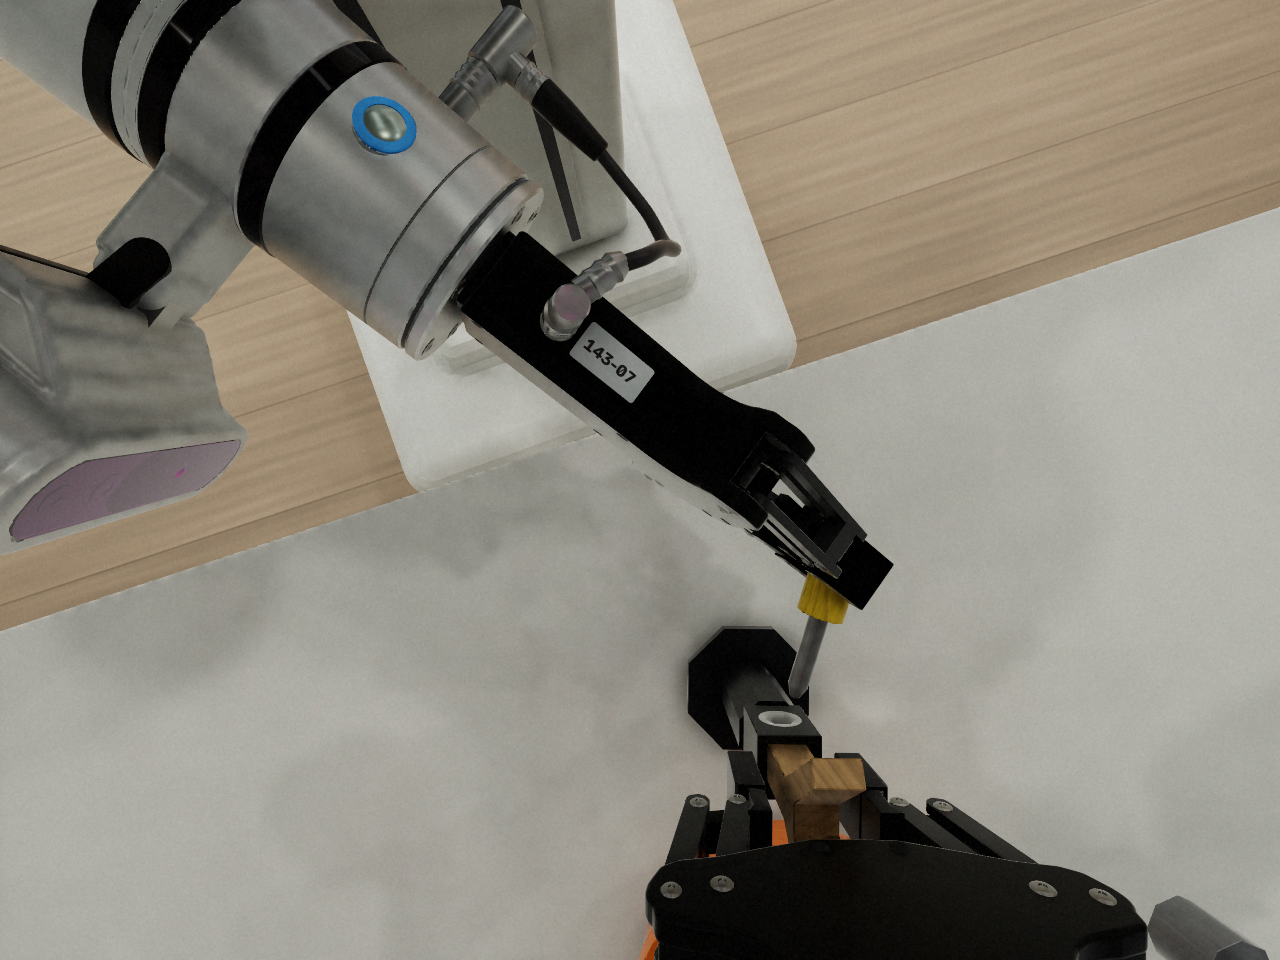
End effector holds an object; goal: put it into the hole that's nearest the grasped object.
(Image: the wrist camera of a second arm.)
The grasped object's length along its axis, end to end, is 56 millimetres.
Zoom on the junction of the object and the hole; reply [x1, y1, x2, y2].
[730, 630, 880, 780]
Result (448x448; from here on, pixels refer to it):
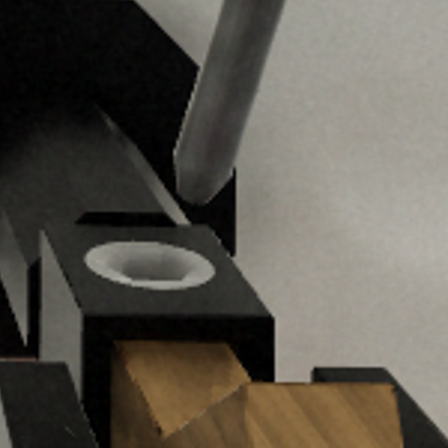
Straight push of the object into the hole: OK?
No. Tilt the object's back end 16.1° left, pivoting on its leading end. Move the object 4.5 mm left. Then guide it straight in.
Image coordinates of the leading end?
(191, 199)
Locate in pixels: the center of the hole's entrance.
(149, 264)
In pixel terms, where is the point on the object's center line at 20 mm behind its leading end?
(244, 28)
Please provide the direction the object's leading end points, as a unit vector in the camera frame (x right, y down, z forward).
[-0.29, 0.96, 0.04]
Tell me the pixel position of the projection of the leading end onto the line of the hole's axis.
(149, 195)
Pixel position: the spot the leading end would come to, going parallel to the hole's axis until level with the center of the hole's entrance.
(190, 269)
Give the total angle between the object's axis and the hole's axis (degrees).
16.1°
